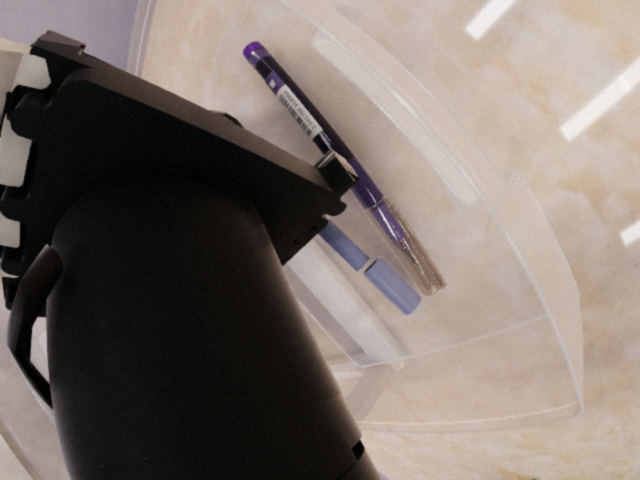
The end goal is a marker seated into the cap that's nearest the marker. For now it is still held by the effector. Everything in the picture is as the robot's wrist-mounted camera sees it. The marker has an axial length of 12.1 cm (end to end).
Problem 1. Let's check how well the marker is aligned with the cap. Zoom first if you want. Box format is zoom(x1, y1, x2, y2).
zoom(310, 200, 410, 300)
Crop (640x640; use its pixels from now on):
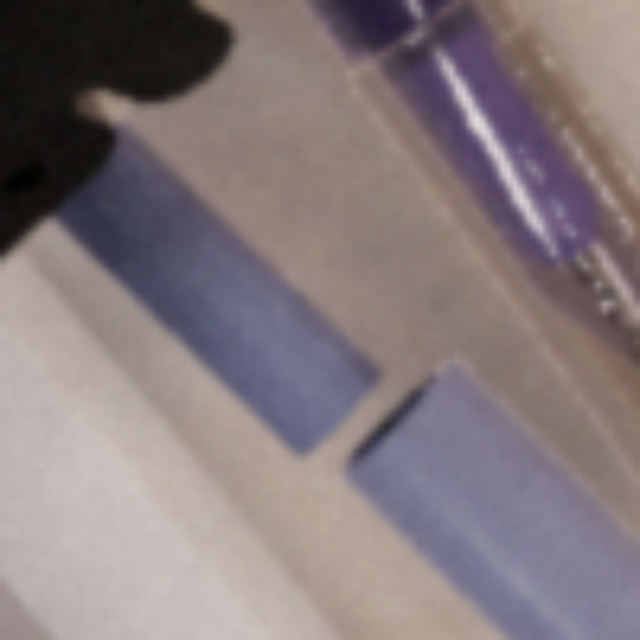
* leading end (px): x=343, y=416
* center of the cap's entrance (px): x=391, y=419
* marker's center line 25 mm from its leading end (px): x=104, y=184
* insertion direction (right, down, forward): [0.71, 0.70, -0.11]
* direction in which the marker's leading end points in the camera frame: [0.71, 0.69, -0.10]
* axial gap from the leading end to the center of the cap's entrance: 3 mm
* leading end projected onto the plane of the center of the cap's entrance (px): x=370, y=443
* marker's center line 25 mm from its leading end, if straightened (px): x=105, y=184
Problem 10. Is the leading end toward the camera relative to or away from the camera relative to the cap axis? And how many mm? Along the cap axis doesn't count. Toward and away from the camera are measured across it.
Can't tell exactly from this view: probably between 6 mm toward and 21 mm away. I'd look again from closer, or from another side.
